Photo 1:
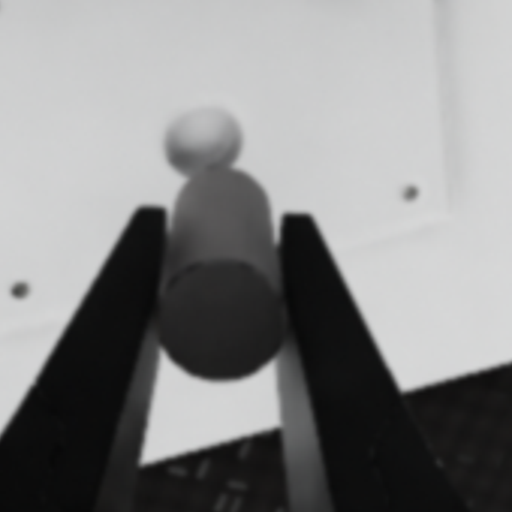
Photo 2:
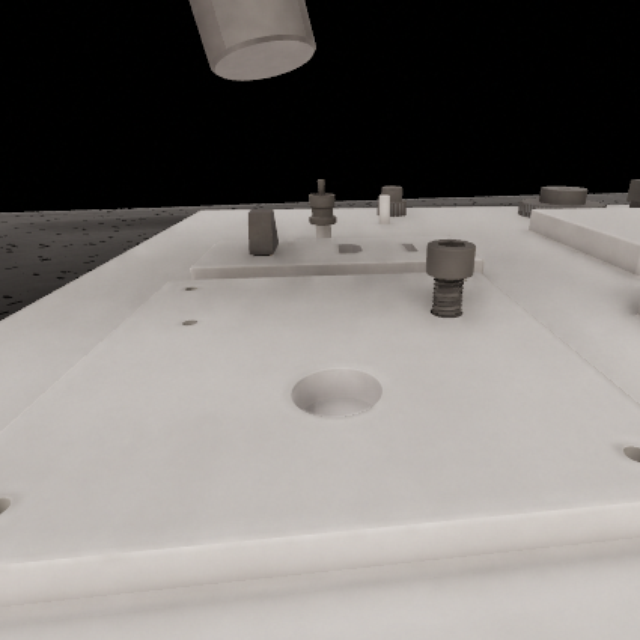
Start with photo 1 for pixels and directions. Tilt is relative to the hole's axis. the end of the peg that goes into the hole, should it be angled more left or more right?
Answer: left

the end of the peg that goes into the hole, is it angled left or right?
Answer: right

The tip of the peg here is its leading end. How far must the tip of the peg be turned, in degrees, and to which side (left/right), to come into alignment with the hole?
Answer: 14.1 degrees, left

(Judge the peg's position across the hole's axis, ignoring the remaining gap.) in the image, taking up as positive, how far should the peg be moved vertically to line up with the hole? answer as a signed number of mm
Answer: -5 mm

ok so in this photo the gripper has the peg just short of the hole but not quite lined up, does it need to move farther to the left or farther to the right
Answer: farther to the right

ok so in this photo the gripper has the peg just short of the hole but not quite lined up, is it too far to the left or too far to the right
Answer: too far to the left

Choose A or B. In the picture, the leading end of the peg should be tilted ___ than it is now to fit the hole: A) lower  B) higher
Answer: B

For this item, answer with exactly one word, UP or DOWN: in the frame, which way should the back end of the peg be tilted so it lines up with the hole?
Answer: DOWN
